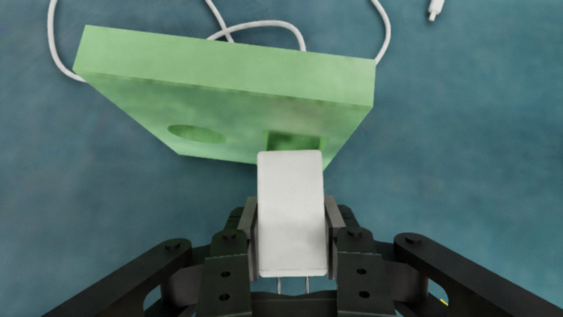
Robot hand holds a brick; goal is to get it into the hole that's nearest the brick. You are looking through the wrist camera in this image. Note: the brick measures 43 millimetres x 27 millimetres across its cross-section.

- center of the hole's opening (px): x=293, y=146
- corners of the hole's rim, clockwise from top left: x=262, y=128, x=330, y=137, x=317, y=160, x=266, y=154
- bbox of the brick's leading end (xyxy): [256, 148, 321, 164]
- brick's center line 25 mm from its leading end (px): x=290, y=210
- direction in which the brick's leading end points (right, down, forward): [-0.03, -0.99, 0.15]
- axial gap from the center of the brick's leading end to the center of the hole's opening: 6.0 mm
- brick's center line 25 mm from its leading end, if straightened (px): x=282, y=210
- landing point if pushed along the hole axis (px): x=290, y=145
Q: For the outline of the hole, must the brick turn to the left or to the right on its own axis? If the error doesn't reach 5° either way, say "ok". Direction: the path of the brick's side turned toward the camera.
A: ok
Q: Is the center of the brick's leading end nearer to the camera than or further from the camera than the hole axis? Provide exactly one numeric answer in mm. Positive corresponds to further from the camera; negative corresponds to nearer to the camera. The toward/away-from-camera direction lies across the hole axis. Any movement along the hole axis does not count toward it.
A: -1.7
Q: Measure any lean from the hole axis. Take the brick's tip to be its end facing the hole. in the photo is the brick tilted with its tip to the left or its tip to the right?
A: left
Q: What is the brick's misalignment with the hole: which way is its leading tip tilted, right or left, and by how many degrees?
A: Left, 9 degrees
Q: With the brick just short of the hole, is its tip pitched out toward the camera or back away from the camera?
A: Out toward the camera
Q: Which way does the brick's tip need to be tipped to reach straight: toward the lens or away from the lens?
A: Away from the lens, by 4°.
